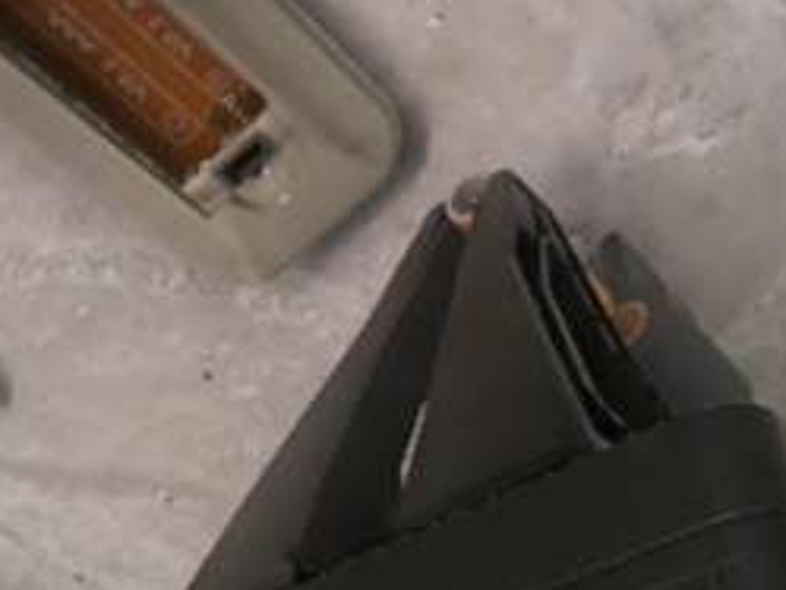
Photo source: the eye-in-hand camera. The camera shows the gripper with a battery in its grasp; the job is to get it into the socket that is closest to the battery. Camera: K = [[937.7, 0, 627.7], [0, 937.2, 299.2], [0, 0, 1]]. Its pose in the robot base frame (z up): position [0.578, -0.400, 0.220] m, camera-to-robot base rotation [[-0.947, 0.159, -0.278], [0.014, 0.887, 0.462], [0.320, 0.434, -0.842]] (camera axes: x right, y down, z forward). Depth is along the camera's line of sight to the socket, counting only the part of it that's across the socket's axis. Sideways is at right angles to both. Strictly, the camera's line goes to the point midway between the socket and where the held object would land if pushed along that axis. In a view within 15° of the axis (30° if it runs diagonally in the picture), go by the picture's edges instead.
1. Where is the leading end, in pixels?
(592, 313)

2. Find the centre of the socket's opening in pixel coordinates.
(620, 326)

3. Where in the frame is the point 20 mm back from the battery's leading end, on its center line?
(541, 264)

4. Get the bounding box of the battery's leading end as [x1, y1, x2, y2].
[569, 290, 615, 336]

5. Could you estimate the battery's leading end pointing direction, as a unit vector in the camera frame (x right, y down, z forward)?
[0.43, 0.46, 0.78]

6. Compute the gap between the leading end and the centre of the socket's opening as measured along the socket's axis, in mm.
7 mm

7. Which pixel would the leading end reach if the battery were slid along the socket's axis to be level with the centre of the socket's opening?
(613, 334)

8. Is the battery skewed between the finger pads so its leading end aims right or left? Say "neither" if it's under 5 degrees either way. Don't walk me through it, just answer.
neither

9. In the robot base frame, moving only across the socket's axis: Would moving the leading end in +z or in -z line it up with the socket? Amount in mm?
0 mm

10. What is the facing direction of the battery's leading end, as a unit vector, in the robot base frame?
[-0.55, 0.77, -0.31]

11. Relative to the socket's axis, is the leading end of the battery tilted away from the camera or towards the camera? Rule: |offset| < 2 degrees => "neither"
away

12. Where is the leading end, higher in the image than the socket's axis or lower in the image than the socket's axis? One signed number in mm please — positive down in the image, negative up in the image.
2

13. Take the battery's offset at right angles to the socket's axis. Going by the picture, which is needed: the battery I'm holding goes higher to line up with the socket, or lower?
higher

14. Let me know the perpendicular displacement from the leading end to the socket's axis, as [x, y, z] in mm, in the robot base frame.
[-1.7, -1.3, -0.2]

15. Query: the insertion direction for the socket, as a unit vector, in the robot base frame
[-0.61, 0.79, 0.00]
